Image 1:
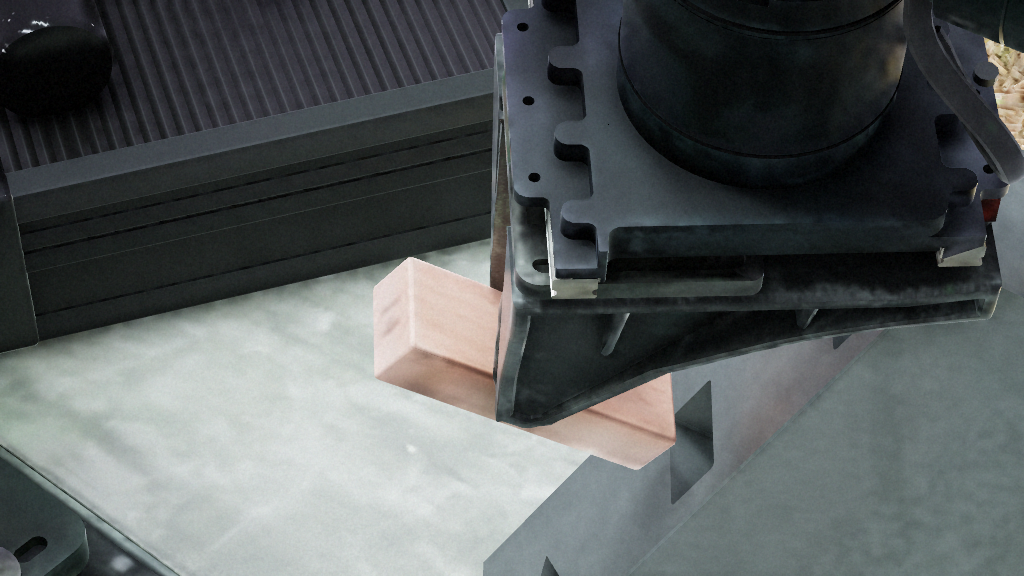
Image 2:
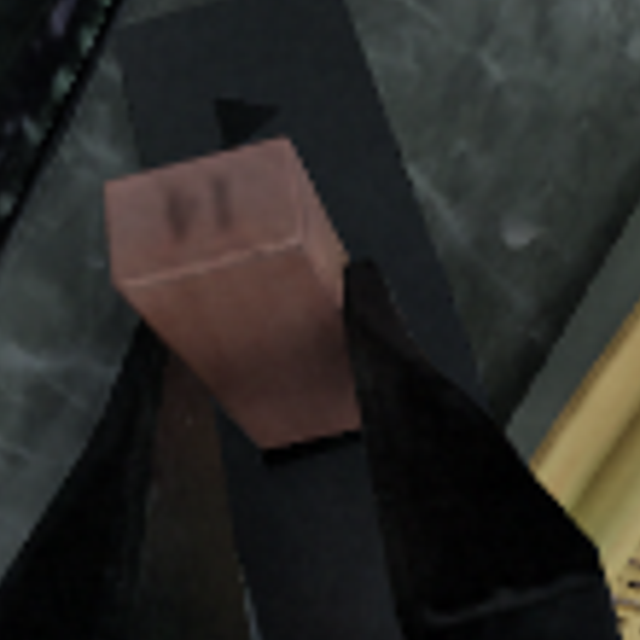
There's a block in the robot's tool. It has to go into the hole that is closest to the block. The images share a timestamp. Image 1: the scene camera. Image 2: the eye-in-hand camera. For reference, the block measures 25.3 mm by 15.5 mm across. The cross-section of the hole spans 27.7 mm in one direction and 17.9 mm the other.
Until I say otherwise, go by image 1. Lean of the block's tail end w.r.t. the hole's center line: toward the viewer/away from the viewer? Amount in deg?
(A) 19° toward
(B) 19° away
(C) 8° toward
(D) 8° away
C

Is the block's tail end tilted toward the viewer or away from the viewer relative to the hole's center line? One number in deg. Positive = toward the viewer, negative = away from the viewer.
8

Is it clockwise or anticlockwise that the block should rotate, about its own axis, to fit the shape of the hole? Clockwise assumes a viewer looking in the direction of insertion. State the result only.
Anticlockwise

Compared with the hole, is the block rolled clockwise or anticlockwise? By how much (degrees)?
Clockwise, 6°

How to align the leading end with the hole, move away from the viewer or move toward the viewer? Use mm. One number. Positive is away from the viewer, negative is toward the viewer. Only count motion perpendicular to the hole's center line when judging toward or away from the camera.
2.4

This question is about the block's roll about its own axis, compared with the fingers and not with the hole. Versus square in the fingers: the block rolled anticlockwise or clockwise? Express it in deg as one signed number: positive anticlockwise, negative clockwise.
-2

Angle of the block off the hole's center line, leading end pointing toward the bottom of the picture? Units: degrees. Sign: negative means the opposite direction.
-3

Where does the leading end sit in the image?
(654, 412)

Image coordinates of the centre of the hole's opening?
(691, 442)

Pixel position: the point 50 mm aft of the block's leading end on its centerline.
(483, 350)

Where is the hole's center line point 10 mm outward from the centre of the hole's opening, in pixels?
(656, 427)

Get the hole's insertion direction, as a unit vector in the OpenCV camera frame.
[0.85, 0.38, 0.37]

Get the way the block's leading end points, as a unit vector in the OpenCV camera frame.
[0.81, 0.31, 0.50]

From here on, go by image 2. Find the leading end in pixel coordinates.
(324, 393)

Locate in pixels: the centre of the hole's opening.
(323, 404)

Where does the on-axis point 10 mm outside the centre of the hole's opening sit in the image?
(318, 382)

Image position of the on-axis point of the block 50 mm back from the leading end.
(250, 285)

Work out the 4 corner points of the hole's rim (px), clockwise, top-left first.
(237, 381), (384, 341), (412, 427), (260, 470)

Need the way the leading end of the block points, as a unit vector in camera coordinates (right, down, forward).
[0.22, 0.54, 0.81]

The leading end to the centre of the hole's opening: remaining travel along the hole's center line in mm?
13.1 mm

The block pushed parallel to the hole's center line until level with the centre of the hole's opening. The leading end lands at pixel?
(330, 422)

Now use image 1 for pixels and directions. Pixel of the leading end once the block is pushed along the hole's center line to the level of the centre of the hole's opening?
(700, 432)
